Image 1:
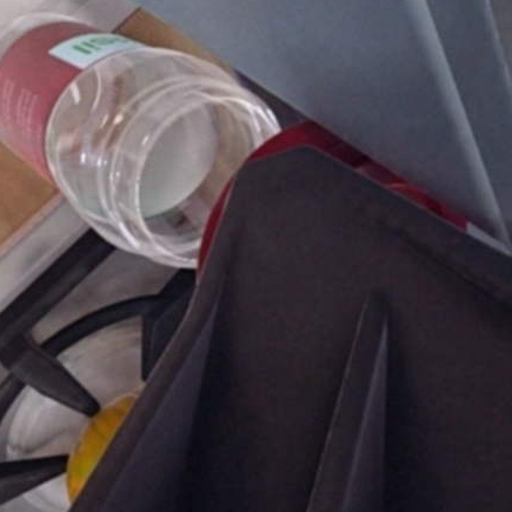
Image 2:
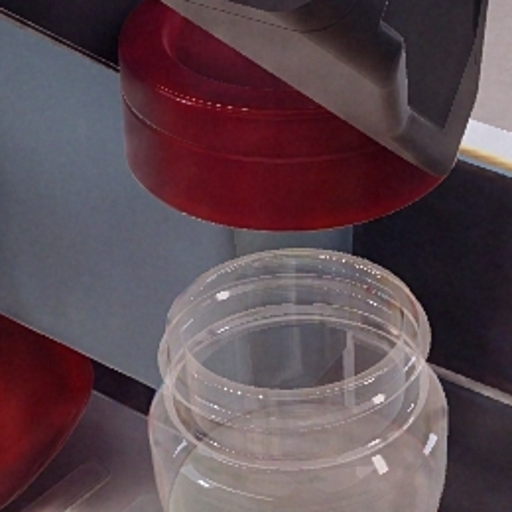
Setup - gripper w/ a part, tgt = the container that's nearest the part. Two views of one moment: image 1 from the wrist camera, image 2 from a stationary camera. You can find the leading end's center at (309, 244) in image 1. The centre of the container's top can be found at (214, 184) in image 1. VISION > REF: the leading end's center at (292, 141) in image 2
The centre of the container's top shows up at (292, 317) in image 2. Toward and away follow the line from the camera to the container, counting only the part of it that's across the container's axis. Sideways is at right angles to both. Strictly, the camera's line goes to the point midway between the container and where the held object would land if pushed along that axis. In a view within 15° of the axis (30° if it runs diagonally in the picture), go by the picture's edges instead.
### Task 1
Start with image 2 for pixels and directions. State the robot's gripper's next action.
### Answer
It's lined up and straight, so guide it straight on.
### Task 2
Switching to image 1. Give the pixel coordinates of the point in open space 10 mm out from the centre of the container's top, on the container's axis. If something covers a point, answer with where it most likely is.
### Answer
(241, 199)
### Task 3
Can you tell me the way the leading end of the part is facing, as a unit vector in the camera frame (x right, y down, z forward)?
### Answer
[-0.62, -0.38, 0.69]
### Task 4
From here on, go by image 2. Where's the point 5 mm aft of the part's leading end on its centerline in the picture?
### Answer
(291, 108)
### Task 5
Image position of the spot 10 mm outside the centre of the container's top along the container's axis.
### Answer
(289, 260)
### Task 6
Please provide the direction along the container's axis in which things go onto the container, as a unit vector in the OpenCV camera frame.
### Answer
[0.02, 0.82, 0.57]
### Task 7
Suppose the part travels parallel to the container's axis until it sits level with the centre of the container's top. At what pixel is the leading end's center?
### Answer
(301, 322)
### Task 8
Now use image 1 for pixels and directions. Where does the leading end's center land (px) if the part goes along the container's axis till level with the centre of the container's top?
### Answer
(218, 190)
